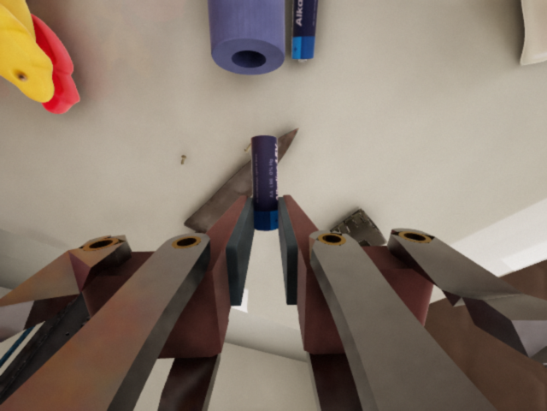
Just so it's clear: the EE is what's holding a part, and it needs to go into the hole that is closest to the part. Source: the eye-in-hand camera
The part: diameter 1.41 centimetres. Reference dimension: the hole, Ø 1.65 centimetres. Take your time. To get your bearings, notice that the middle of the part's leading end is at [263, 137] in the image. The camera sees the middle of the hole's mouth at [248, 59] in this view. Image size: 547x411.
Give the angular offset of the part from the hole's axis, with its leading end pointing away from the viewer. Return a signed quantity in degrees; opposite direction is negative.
5
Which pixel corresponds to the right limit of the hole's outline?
[266, 60]
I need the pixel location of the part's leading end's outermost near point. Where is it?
[264, 134]
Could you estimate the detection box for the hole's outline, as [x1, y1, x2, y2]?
[231, 50, 266, 67]
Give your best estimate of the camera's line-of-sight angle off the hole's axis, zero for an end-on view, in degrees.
66
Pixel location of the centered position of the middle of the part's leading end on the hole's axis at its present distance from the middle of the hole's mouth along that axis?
[251, 137]
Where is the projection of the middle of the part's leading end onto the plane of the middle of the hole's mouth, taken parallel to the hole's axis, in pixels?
[261, 61]
